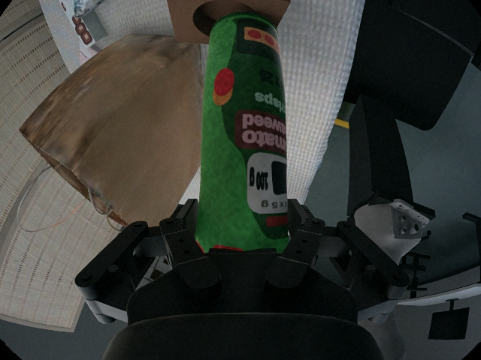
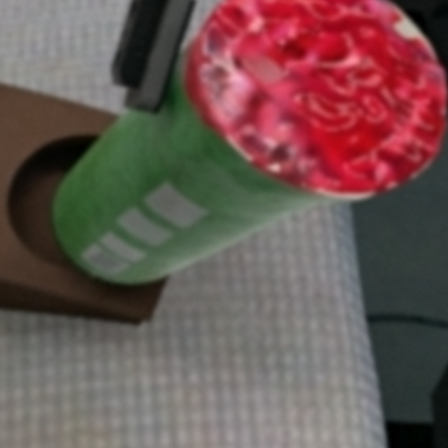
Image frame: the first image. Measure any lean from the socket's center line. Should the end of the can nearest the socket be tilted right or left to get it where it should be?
right
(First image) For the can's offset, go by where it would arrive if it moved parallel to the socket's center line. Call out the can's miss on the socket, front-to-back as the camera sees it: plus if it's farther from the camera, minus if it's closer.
+3.5 mm
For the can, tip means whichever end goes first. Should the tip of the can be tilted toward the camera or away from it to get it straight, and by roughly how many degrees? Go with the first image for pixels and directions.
Toward the camera, 10°
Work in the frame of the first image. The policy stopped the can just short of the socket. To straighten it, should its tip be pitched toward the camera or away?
Its tip should be pitched toward the camera.
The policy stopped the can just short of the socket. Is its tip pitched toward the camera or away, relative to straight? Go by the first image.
Its tip is pitched away from the camera.
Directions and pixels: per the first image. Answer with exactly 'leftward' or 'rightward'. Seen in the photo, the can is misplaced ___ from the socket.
rightward
